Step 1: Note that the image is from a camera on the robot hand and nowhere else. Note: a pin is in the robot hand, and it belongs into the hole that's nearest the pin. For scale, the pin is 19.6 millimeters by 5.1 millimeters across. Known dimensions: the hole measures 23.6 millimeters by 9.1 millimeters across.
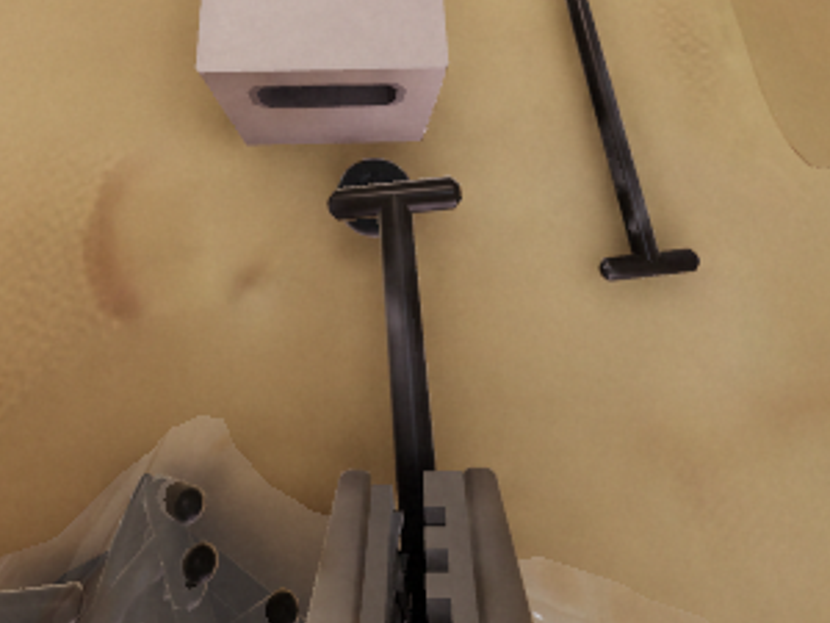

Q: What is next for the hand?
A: Tilt the pin's tail end 5° to the far side, pivoting on its leading end. Twist it 10° clockwise, as seen from its tail end. Move the pin 10 mm left and 7 mm to the far side. Then guide it straight in.
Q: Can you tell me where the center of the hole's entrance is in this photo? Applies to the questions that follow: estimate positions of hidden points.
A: (328, 96)
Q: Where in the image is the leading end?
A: (392, 184)
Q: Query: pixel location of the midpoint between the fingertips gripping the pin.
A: (423, 561)
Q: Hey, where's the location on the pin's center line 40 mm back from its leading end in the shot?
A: (418, 501)
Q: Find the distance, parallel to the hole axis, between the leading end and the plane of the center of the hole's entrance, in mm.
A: 17 mm
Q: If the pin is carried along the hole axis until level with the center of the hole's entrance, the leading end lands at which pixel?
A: (387, 77)
